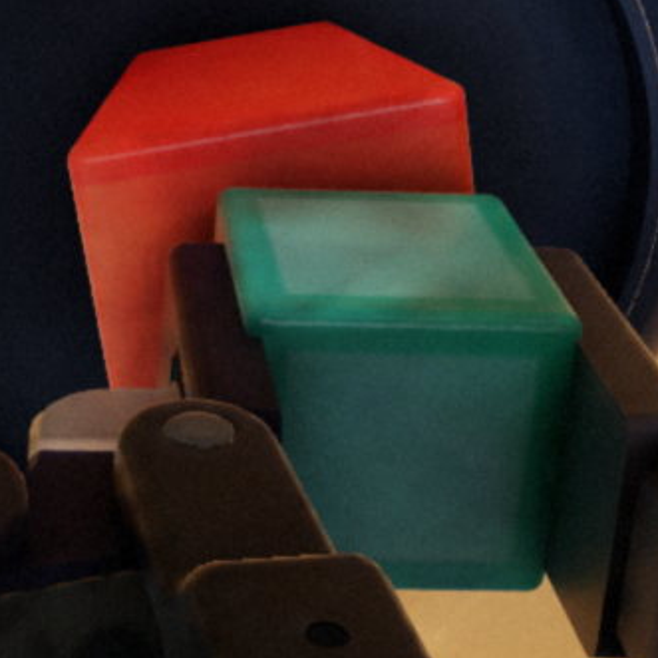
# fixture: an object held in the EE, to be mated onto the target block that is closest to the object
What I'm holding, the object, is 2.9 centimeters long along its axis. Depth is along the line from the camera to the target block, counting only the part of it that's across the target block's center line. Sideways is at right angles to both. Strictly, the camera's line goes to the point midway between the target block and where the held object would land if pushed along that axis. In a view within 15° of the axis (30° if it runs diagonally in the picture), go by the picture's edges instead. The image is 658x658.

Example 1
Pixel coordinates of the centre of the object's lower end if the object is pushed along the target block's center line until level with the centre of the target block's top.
[344, 303]

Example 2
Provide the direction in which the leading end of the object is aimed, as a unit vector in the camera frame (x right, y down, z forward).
[-0.05, -0.35, 0.93]

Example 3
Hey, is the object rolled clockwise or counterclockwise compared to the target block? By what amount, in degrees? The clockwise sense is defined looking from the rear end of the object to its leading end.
clockwise, 12°

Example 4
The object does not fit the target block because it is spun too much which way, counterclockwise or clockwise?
clockwise

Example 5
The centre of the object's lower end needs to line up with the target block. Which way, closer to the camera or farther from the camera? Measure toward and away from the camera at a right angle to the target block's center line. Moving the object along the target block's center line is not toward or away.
closer

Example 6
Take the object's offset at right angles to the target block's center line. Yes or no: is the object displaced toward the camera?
No

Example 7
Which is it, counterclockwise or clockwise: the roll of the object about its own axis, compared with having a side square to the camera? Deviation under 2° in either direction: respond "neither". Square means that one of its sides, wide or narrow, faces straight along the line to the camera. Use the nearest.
clockwise

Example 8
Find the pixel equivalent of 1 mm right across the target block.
9.8

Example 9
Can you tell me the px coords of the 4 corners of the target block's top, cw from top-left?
[65, 155], [466, 85], [498, 423], [128, 487]

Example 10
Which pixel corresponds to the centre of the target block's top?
[290, 294]

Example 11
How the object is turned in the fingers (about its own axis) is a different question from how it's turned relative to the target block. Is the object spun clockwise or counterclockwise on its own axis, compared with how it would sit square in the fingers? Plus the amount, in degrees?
counterclockwise, 1°

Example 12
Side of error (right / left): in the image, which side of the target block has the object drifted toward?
Right

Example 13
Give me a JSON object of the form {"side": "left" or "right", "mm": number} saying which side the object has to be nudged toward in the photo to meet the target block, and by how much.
{"side": "left", "mm": 4.8}

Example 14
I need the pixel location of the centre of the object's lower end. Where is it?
[347, 312]

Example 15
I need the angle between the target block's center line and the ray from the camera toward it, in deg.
26°
